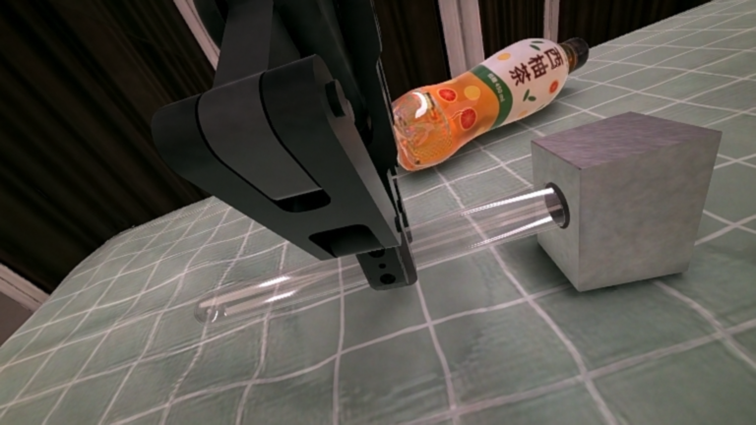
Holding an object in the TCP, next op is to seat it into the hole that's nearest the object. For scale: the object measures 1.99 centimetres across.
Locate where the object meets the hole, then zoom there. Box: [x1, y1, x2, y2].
[360, 90, 590, 320]
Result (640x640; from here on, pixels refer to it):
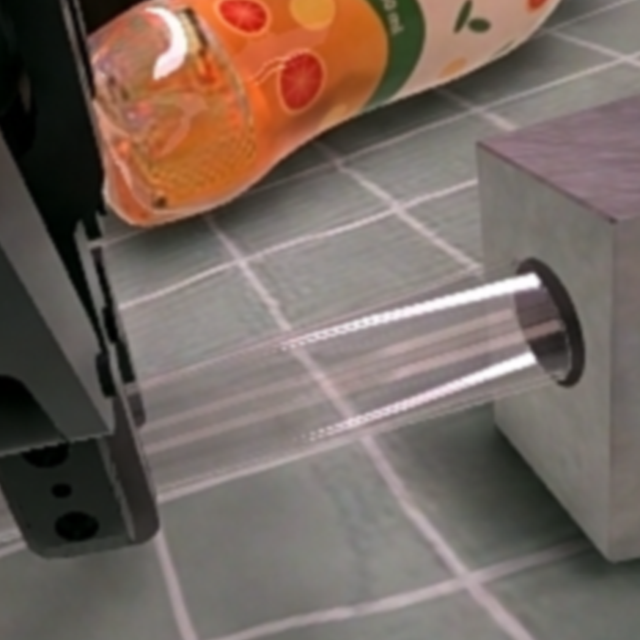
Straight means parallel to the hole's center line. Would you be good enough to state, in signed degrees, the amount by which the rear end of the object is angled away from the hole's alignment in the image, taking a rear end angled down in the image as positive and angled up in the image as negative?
+4°
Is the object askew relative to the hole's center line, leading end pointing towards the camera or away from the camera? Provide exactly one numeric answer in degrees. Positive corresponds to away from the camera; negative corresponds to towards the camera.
-5
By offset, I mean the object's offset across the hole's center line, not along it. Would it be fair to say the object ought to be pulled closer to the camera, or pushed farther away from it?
pushed
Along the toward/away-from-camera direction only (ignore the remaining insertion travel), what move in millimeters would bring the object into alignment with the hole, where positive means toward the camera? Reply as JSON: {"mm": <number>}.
{"mm": -2}
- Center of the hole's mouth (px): (546, 322)
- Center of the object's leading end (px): (537, 317)
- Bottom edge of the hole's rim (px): (568, 387)
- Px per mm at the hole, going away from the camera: 2.8
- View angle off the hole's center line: 68°
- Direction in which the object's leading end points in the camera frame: [0.91, -0.32, -0.25]
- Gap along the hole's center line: 2 mm
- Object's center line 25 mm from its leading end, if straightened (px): (370, 359)
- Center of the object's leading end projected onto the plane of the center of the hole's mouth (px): (551, 314)
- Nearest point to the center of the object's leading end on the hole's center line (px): (533, 325)
